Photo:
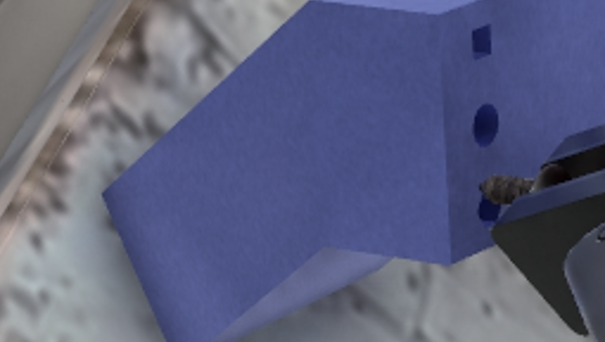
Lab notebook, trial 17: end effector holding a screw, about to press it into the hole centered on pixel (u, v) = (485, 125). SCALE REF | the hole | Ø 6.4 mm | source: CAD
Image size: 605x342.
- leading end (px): (481, 186)
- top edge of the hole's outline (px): (488, 103)
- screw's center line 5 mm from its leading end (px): (505, 190)
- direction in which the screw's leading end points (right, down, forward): [-0.71, -0.10, 0.69]
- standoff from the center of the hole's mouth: 3 mm
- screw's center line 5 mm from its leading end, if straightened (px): (509, 190)
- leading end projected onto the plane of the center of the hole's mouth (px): (463, 184)
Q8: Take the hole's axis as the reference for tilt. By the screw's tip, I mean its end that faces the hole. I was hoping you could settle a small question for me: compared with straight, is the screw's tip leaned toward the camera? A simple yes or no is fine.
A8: No
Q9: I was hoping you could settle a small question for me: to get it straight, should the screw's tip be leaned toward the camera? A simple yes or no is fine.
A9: Yes
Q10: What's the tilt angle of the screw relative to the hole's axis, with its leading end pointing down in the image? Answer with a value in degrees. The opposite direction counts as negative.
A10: 0
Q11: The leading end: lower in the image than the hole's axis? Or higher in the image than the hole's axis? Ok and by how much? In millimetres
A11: 9 mm lower
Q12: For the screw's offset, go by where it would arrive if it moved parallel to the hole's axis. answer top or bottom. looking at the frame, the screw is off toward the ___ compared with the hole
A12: bottom
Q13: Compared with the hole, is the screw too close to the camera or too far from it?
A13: Too close
